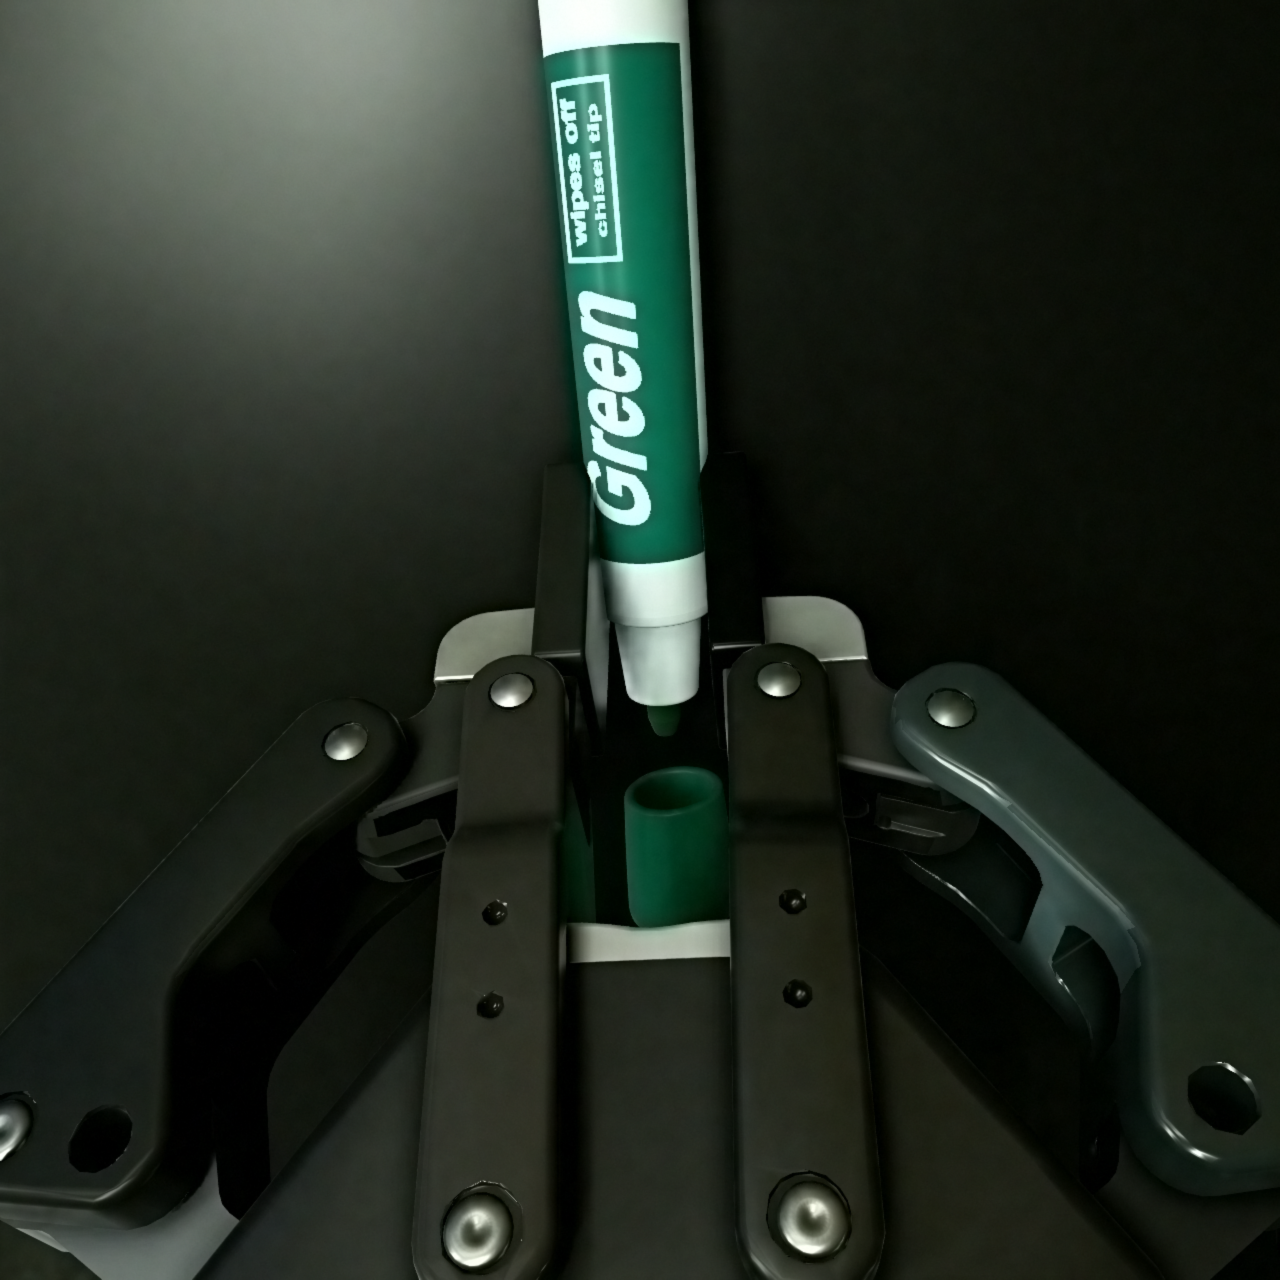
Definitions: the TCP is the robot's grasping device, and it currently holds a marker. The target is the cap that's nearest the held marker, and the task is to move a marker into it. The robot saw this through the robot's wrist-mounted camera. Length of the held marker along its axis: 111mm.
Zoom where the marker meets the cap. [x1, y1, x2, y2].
[480, 510, 890, 920]
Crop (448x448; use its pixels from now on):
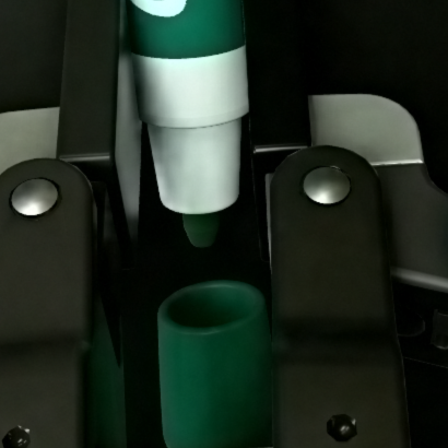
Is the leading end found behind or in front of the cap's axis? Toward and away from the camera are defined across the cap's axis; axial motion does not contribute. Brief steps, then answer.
Leading end at [203, 243], cap at [210, 305]
Gap along the axis ≈ 11.7 mm
Pushed straight in, it lands at [213, 315]
Its miss has a component of 10.5 px toward the viewer
Scale that way ≈ 3.29 px/mm
Offset = 10.5 / 3.29 = 3.2 mm
Final answer: in front
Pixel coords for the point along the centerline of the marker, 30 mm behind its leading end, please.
[188, 42]
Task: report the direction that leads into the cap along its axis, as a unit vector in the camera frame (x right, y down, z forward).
[0.14, 0.92, 0.35]
